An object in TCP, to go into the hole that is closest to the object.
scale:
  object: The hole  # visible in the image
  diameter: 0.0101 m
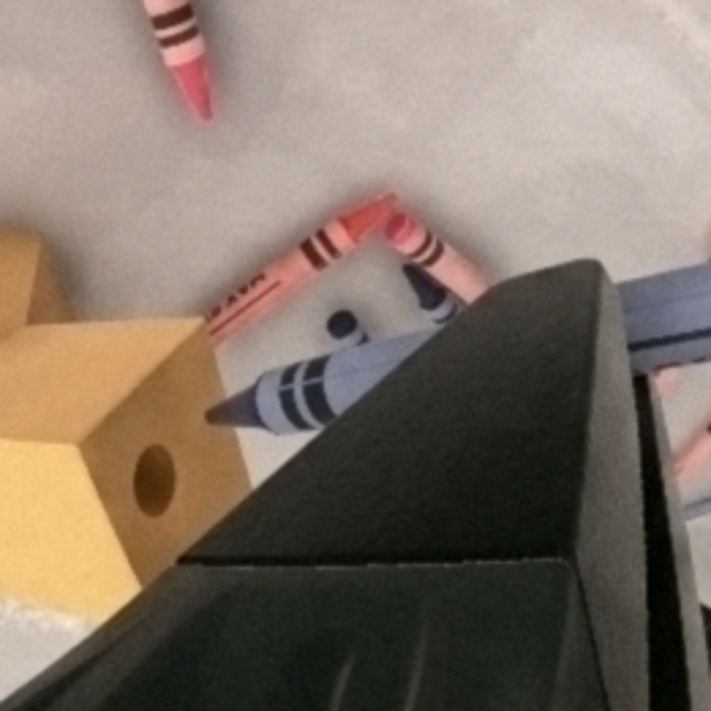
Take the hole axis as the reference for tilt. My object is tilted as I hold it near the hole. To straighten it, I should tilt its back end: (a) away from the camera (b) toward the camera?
a
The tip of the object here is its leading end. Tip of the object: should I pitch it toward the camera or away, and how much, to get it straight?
Toward, 22°
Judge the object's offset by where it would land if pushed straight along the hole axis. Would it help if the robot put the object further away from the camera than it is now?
No
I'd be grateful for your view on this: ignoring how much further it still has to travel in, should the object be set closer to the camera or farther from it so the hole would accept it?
closer
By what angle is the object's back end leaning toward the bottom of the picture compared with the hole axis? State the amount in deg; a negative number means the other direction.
-8
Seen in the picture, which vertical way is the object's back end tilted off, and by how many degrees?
Up, 8°
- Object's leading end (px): x=209, y=417
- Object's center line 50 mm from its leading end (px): x=552, y=343
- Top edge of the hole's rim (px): x=157, y=443
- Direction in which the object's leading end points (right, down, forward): [-0.82, 0.15, 0.55]
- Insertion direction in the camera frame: [-0.98, -0.02, 0.22]
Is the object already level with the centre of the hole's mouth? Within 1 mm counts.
No
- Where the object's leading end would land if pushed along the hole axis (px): x=166, y=415
